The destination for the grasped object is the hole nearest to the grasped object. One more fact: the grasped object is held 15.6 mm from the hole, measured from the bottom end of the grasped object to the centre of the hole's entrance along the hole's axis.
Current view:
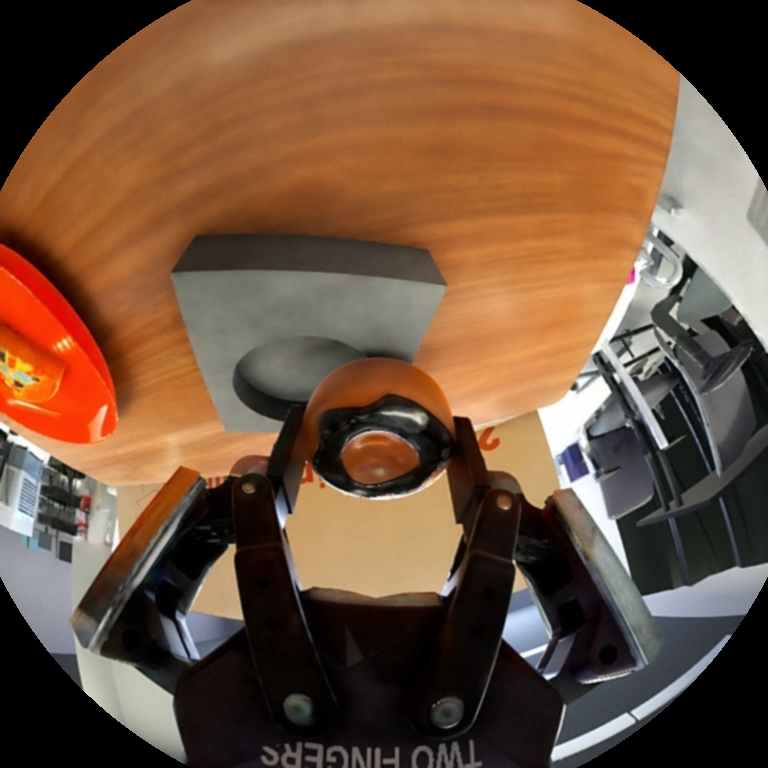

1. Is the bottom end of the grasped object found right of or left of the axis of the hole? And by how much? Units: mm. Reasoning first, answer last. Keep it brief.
Leading end at (379, 416), hole at (305, 388)
Gap along the axis ≈ 15.6 mm
Pushed straight in, it lands at (373, 386)
Its miss has a component of 68.9 px right
Scale that way ≈ 2.23 px/mm
Offset = 68.9 / 2.23 = 30.9 mm
=> 30.9 mm right

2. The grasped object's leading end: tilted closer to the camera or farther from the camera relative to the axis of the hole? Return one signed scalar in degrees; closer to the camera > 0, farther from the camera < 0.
-23

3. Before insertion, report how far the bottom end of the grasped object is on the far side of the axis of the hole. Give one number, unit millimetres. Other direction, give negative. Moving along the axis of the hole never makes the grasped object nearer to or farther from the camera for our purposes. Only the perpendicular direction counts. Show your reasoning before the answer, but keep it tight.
Leading end at (379, 416), hole at (305, 388)
Gap along the axis ≈ 15.6 mm
Pushed straight in, it lands at (373, 386)
Its miss has a component of 4.9 px farther from the camera
Scale that way ≈ 1.28 px/mm
Offset = 4.9 / 1.28 = 3.8 mm
=> 3.8

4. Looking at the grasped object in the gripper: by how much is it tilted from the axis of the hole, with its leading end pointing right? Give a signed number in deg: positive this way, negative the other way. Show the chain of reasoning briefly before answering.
Leading end at (379, 416)
20 mm back along its center line: (377, 449)
If it were straight, that would be at (386, 459)
The difference has a component of 9.4 px left
At about 2.57 px/mm, that's 9.4 / 2.57 = 3.7 mm
Its rear end leans asin(3.7 / 20) = 11° that way, so its leading end points right
=> 11
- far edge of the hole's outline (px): (314, 422)
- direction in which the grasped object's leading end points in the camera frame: [0.01, -0.53, 0.85]
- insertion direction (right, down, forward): [-0.16, -0.81, 0.57]
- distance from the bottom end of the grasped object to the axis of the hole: 31.1 mm
